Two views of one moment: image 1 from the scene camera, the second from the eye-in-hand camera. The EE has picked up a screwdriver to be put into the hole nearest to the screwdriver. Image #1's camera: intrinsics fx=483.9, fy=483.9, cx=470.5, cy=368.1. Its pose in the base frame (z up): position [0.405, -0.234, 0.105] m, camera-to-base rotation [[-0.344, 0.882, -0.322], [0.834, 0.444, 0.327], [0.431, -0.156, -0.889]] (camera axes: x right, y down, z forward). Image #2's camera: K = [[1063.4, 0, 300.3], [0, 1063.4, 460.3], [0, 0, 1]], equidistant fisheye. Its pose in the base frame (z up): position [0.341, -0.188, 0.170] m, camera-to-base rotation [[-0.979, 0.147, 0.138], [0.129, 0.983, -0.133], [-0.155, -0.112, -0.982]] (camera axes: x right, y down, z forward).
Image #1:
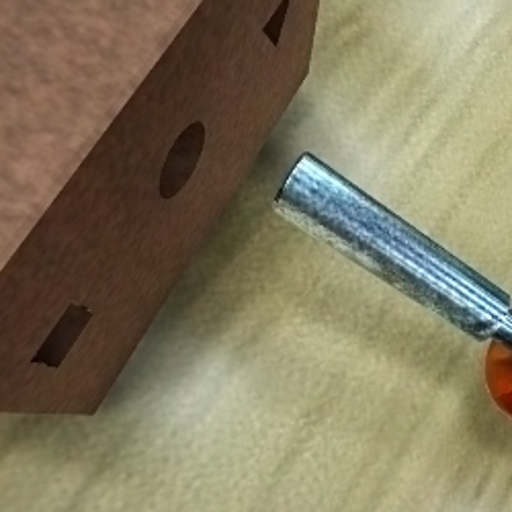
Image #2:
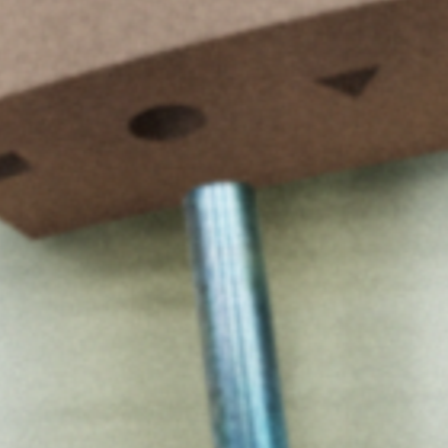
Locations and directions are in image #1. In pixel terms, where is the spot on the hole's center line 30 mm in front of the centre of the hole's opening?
(381, 273)

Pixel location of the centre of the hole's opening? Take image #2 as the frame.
(167, 123)

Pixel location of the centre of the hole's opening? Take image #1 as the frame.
(182, 161)

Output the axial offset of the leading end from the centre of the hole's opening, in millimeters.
11.8

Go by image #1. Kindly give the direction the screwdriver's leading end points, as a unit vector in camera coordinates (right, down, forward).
[-0.78, -0.47, -0.41]

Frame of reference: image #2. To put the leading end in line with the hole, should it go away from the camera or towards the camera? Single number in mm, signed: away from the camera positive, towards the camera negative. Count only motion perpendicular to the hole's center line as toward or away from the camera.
0.4

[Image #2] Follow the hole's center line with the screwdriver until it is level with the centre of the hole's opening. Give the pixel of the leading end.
(210, 117)

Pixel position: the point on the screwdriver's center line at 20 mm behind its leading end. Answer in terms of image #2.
(236, 329)

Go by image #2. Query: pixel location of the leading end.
(219, 191)

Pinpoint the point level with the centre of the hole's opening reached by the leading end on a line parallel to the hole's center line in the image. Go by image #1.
(207, 131)

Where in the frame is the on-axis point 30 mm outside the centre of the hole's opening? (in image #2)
(187, 320)

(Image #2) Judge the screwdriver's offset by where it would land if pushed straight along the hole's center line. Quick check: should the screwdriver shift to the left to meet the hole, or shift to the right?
It should shift to the left.

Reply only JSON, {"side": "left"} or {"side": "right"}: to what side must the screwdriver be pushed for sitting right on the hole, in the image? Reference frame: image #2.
{"side": "left"}

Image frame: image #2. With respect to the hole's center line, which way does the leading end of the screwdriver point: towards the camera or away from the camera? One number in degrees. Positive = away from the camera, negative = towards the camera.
-6.0

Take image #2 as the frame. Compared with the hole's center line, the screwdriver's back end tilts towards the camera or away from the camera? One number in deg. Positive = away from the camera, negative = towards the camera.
6.0

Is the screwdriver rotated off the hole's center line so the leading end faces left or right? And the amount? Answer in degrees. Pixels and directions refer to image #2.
0.4° left

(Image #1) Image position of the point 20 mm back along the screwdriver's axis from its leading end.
(400, 255)

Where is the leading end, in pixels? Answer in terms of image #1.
(287, 179)
